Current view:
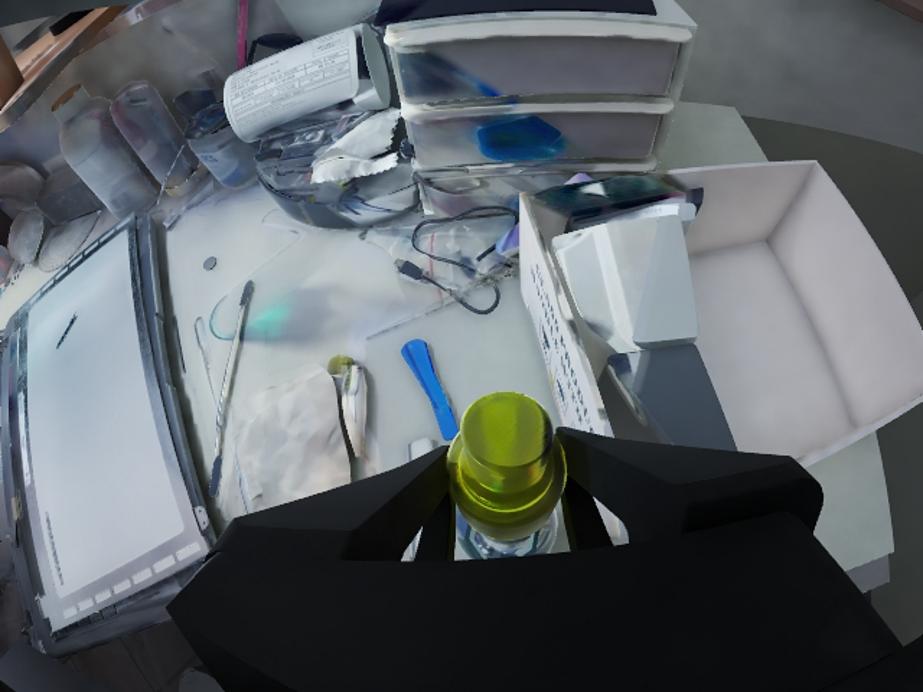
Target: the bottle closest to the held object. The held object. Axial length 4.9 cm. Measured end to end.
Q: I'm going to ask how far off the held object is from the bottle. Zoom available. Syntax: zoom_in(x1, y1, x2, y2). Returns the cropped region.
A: zoom_in(380, 390, 610, 620)
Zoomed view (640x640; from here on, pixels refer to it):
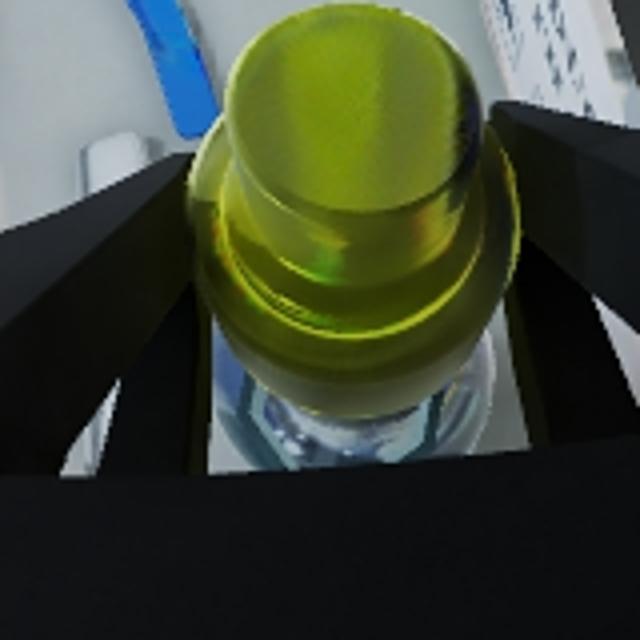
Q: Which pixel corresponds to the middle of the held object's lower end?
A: (350, 278)
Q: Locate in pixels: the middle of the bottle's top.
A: (343, 394)
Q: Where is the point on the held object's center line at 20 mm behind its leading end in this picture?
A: (351, 226)
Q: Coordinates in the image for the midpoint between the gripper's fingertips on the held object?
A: (347, 189)
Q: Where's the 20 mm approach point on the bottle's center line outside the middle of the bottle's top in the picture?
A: (342, 388)
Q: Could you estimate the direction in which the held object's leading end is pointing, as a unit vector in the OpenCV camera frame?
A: [0.08, 0.52, 0.85]
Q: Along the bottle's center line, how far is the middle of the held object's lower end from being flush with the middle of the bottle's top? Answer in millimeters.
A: Hard to tell from nearly end-on: about 11 to 26 mm. A side view would help.
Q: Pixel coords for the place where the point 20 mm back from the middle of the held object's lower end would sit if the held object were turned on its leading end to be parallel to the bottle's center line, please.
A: (350, 250)
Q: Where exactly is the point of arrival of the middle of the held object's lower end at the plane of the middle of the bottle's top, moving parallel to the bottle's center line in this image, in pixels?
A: (350, 293)
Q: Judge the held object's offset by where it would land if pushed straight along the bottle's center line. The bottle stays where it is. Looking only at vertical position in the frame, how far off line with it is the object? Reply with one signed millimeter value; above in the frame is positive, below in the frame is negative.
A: +11.3 mm
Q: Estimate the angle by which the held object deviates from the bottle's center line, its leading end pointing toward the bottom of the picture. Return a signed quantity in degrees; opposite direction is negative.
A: 6.1
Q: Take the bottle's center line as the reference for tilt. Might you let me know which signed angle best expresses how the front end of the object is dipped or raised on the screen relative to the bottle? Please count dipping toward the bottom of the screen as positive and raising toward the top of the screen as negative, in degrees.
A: +6.1°
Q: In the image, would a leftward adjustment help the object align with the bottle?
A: Yes
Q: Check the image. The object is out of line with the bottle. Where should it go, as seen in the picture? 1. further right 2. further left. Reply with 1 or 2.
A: 2
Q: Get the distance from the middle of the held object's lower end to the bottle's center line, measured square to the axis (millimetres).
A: 11.3
